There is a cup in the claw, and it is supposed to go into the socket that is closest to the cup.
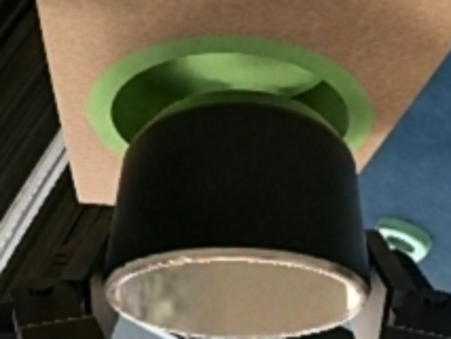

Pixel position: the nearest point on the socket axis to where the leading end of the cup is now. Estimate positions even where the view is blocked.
(228, 147)
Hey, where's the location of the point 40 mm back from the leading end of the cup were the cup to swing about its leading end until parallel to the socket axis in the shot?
(234, 303)
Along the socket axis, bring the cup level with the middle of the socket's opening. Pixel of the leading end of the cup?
(240, 123)
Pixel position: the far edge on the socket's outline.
(228, 175)
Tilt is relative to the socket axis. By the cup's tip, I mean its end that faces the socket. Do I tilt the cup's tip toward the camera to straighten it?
Yes.
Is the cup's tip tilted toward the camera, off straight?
No.
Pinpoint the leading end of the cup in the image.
(239, 146)
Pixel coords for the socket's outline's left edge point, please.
(112, 121)
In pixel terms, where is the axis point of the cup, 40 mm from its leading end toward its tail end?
(236, 299)
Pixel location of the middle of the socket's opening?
(229, 124)
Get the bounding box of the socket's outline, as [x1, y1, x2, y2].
[110, 53, 349, 175]
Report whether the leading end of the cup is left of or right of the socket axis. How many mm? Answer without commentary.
Right, 3 mm
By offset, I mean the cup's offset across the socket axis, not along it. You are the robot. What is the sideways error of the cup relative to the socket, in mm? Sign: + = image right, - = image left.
+3 mm
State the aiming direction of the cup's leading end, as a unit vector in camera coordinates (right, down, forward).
[0.03, -0.90, 0.43]
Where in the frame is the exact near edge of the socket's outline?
(231, 53)
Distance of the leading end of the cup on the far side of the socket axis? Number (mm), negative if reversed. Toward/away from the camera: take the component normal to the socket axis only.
-1
